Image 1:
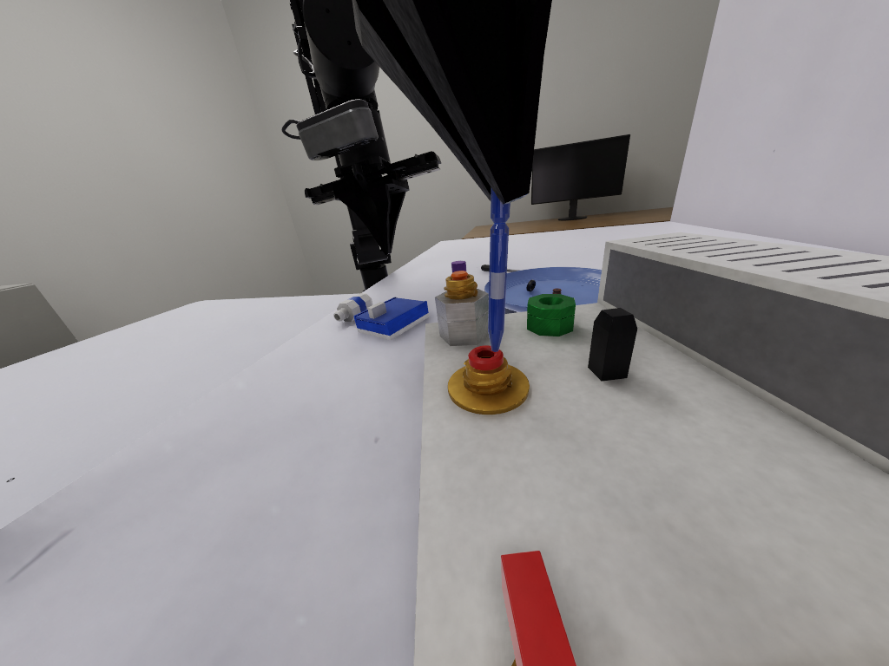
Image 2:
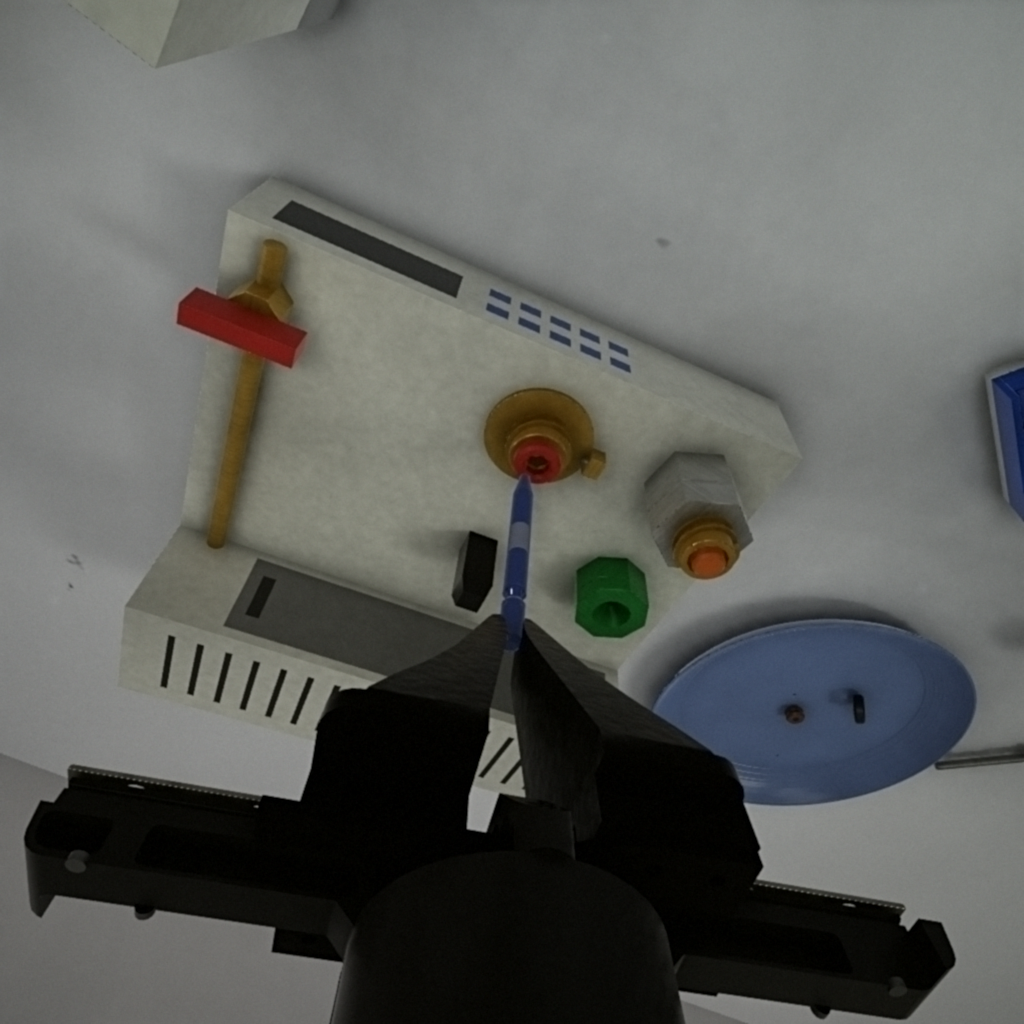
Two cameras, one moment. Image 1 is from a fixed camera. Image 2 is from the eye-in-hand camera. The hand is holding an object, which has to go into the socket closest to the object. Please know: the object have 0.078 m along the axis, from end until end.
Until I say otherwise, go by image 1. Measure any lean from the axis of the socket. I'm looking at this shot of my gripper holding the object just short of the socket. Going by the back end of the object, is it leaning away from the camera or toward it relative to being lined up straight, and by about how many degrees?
Away from the camera, 2°

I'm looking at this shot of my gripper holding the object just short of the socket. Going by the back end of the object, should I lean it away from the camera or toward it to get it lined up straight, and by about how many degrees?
Toward the camera, 2°

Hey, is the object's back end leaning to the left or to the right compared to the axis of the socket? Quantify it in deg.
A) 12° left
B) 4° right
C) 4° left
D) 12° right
B

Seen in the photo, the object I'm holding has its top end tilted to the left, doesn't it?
No

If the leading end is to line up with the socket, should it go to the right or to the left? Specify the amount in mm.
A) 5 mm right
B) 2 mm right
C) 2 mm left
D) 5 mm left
D

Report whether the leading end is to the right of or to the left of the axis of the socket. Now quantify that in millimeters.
right, 5 mm

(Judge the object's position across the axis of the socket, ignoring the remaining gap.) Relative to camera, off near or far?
Near

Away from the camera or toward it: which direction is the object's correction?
Away from the camera.
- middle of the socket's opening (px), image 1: x=485, y=352
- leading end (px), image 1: x=495, y=350
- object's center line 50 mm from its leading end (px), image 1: x=498, y=247
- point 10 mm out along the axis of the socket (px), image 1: x=484, y=335
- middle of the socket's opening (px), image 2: x=536, y=467
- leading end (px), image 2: x=524, y=476
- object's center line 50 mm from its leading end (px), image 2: x=516, y=576
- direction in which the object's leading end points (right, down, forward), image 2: [0.07, -0.68, 0.73]
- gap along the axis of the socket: 2 mm
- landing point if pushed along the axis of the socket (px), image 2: x=525, y=473
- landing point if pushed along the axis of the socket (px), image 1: x=495, y=354
